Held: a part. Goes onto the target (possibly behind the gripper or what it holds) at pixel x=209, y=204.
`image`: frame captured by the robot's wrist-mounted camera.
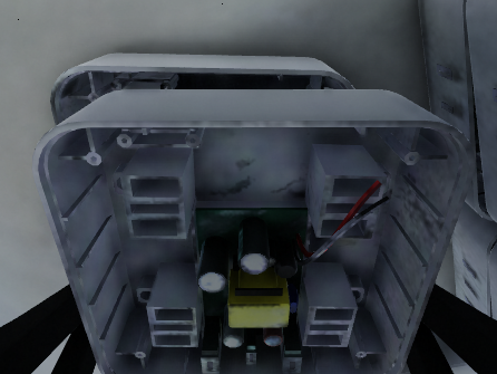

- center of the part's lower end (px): x=250, y=228
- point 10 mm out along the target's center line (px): x=206, y=222
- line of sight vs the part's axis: 40 degrees
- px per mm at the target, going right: 2.9
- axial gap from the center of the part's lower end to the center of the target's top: 9.0 mm
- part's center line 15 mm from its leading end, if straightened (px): x=251, y=263
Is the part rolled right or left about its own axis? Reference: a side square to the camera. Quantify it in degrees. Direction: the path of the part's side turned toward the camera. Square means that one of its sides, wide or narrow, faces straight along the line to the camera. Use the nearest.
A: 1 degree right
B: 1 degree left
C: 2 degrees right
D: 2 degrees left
C
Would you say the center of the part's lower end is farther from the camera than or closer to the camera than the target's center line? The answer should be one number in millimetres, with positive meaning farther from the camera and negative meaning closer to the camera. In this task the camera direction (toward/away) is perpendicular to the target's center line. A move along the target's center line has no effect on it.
2.5
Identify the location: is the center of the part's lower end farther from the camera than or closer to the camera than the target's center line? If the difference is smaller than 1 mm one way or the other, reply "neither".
farther
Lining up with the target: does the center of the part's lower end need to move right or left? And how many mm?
14.3 mm left
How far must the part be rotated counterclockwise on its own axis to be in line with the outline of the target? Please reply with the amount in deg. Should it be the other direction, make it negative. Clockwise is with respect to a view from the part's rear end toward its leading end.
-1
